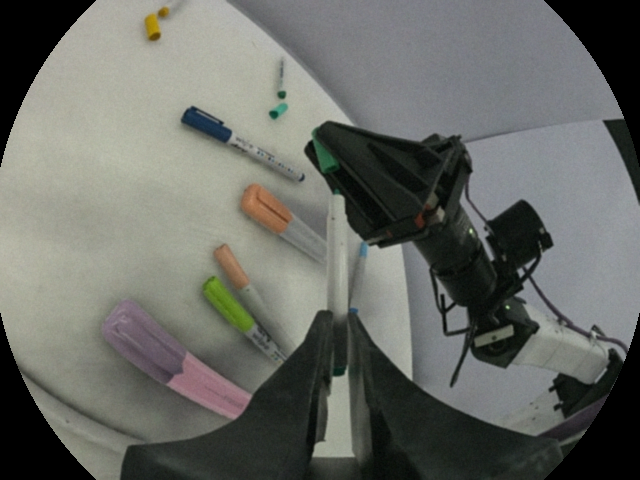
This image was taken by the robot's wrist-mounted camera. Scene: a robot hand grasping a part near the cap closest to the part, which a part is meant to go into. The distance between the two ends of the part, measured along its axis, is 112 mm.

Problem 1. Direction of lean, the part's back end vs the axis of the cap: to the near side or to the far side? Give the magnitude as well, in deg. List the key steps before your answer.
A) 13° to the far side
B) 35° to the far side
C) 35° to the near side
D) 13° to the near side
If it were straight, the part would be seen about 74° from end-on
It's seen about 61° from end-on
Its back end leans 74 - 61 = 13° to the near side, so its leading end points to the far side
=> D
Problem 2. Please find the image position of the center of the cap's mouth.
(331, 169)
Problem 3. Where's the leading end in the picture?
(336, 189)
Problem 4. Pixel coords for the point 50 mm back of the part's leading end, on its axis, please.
(337, 267)
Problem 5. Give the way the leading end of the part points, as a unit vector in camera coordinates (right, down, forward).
[0.01, -0.96, 0.28]
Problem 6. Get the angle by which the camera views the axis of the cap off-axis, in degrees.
69°
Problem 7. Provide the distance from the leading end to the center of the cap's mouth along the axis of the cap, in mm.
13.6 mm
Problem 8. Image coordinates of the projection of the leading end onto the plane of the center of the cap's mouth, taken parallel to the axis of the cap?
(331, 170)
